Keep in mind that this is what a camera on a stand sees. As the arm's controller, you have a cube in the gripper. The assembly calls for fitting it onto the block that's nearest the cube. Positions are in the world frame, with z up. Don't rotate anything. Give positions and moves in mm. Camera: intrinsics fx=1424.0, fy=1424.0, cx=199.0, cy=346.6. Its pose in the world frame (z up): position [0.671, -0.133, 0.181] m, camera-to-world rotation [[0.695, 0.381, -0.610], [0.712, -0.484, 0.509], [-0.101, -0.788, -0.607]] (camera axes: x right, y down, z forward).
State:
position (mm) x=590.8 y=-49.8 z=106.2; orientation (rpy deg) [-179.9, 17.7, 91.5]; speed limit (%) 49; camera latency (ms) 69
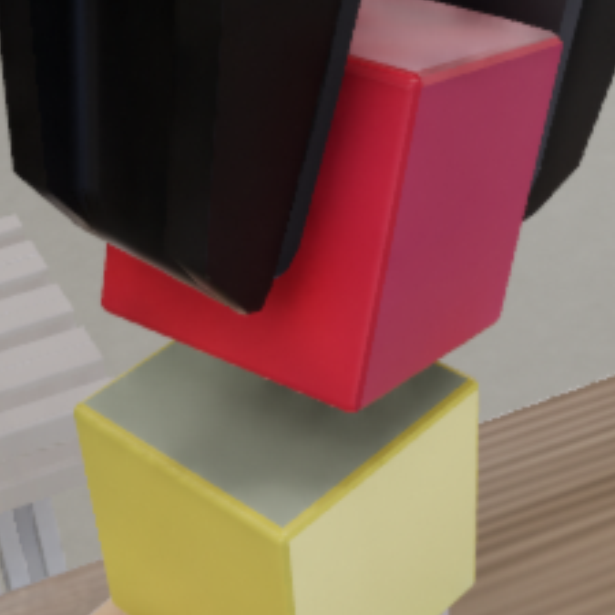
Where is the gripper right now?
x=590.8 y=-49.8 z=106.2
